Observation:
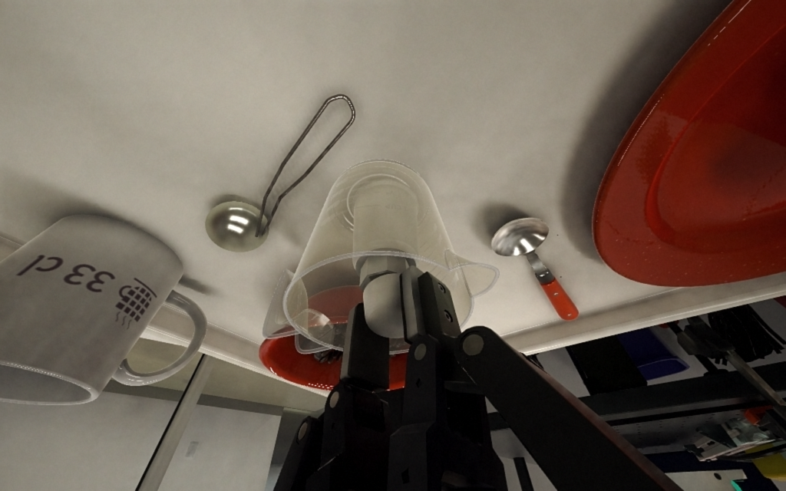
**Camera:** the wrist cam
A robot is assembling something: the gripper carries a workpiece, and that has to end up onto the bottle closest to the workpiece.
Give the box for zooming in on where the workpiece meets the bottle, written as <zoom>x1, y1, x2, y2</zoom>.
<zoom>320, 250, 450, 380</zoom>
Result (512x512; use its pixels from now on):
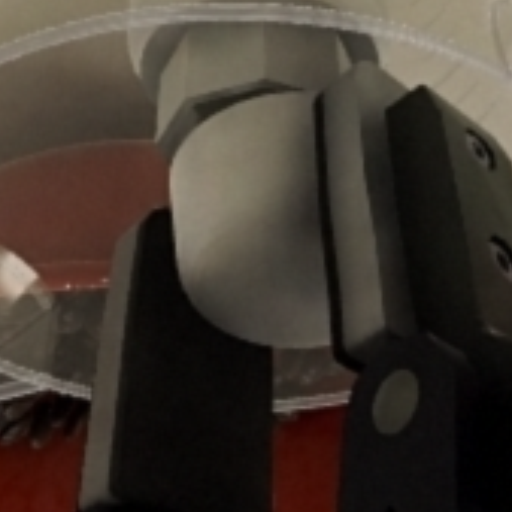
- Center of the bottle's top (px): (261, 146)
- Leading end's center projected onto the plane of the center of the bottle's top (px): (296, 165)
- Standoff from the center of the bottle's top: 2.7 mm
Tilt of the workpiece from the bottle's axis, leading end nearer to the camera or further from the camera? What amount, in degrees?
Further, 6.9°
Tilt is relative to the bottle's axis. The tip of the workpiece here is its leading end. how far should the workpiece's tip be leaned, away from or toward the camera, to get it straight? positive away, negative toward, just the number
-6.9°
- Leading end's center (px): (296, 183)
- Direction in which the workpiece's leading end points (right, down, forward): [-0.04, -0.61, 0.79]
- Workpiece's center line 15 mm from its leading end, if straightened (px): (300, 291)
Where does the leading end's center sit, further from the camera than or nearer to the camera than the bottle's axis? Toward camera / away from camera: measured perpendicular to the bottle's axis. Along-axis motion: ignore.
Further
